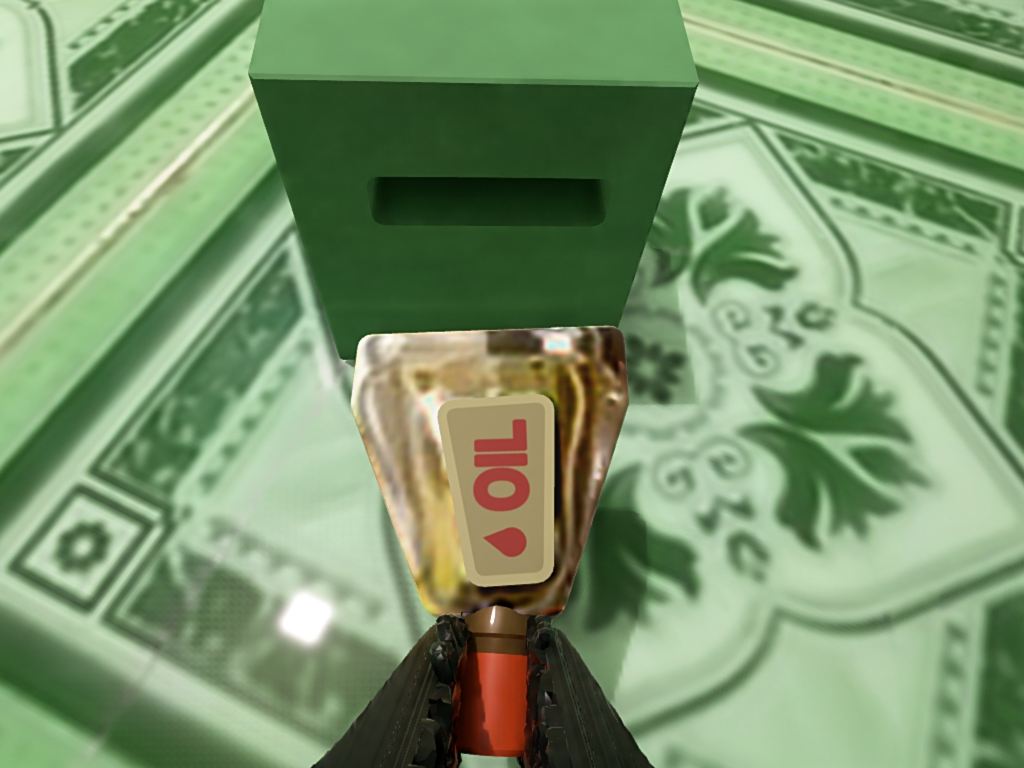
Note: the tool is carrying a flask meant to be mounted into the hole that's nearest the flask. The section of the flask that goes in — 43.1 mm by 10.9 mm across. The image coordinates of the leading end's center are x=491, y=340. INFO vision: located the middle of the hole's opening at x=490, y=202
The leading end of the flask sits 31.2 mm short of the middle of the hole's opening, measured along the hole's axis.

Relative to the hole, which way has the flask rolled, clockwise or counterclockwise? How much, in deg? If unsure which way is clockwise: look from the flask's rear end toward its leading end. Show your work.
Across its leading end, its midline runs from x=363, y=345 to x=619, y=336
Matched to the hole, that would run from x=362, y=342 to x=617, y=339
So it's rolled about 3° counterclockwise
Answer: 3° counterclockwise
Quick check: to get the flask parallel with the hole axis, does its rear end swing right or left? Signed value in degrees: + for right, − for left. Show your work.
Leading end at x=491, y=340
50 mm back along its center line: x=501, y=669
If it were straight, that would be at x=500, y=666
The difference has a component of 0.7 px right
At about 7.57 px/mm, that's 0.7 / 7.57 = 0.1 mm
Its rear end leans asin(0.1 / 50) = 0° that way
Answer: 0
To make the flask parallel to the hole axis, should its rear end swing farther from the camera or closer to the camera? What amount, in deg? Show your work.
If it were straight, the flask would be seen about 57° from end-on
It's seen about 63° from end-on
Its rear end leans 63 - 57 = 6° farther from the camera, so its leading end points closer to the camera
Answer: 6° closer
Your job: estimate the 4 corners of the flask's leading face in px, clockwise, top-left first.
x=356, y=330, x=623, y=320, x=615, y=350, x=369, y=359
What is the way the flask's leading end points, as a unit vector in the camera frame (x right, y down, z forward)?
[-0.04, -0.91, 0.40]
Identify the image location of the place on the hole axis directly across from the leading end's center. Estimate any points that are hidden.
x=494, y=342
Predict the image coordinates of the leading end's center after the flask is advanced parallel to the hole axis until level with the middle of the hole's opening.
x=487, y=200
